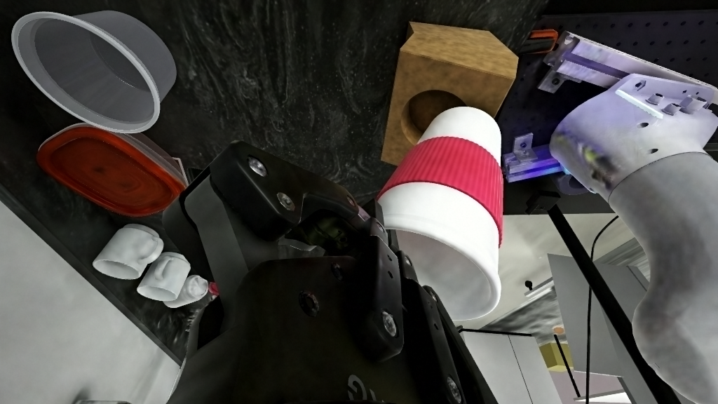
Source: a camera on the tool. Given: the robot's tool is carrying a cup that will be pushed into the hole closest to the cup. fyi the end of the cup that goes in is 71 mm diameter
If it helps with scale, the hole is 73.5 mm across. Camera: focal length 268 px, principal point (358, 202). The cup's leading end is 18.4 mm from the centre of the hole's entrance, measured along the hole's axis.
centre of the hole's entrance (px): (434, 124)
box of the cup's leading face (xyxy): [427, 105, 500, 167]
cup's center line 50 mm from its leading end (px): (451, 169)
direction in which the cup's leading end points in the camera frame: [0.42, -0.66, 0.63]
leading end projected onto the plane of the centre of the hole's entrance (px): (465, 129)

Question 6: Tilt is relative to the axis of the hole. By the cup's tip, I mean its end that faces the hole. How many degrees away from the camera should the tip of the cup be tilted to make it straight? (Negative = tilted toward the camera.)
-3°

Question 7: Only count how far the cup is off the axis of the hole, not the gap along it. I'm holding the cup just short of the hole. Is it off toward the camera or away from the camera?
It's off toward the camera.

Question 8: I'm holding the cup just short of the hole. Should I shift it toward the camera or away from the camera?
I should shift it away from the camera.

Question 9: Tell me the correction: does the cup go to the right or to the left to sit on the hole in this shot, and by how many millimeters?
To the left, 30 millimeters

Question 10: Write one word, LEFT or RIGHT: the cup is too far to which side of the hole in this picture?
RIGHT
